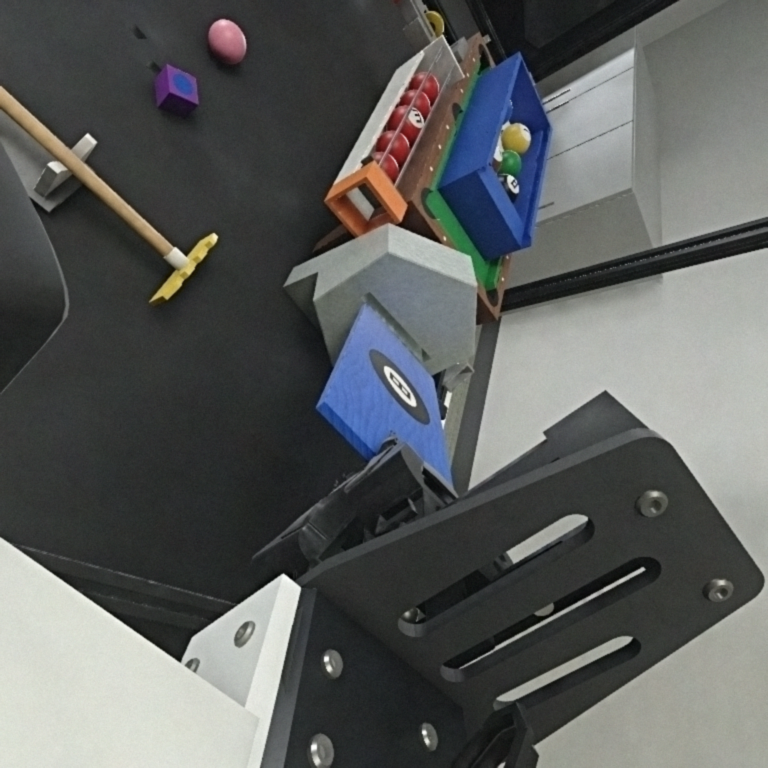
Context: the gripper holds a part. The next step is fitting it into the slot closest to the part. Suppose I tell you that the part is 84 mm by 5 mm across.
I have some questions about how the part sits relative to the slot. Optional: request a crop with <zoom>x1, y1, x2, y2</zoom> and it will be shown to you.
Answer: <zoom>200, 200, 640, 640</zoom>
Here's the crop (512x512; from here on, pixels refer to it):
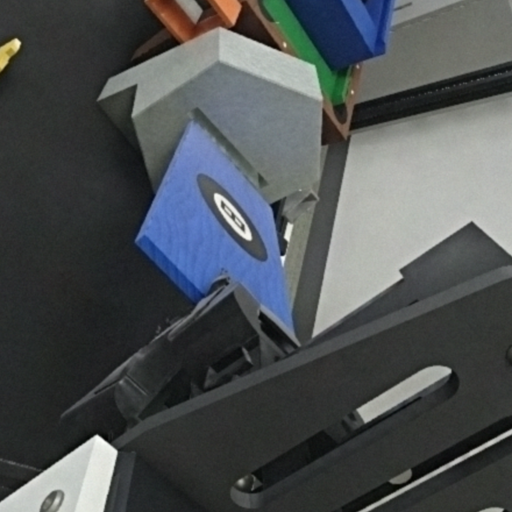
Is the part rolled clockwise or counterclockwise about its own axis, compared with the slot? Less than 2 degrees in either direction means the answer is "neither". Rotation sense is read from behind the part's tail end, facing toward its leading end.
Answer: counterclockwise
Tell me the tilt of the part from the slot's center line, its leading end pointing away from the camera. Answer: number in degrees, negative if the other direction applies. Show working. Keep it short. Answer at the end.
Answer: If it were straight, the part would be seen about 43° from end-on
It's seen about 16° from end-on
Its tail end leans 43 - 16 = 27° towards the camera, so its leading end points away from the camera
So: 27
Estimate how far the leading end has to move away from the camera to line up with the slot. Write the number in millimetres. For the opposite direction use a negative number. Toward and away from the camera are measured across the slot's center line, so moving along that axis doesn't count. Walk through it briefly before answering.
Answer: Leading end at [231, 167], slot at [230, 151]
Gap along the axis ≈ 16.6 mm
Pushed straight in, it lands at [231, 151]
Its miss has a component of 0.1 px away from the camera
Scale that way ≈ 1.07 px/mm
Offset = 0.1 / 1.07 = 0.1 mm
So: -0.1
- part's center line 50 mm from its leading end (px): [230, 190]
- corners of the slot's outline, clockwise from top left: [186, 113], [197, 106], [269, 184], [259, 189]
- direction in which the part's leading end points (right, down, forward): [0.04, -0.36, 0.93]
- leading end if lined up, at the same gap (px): [230, 167]
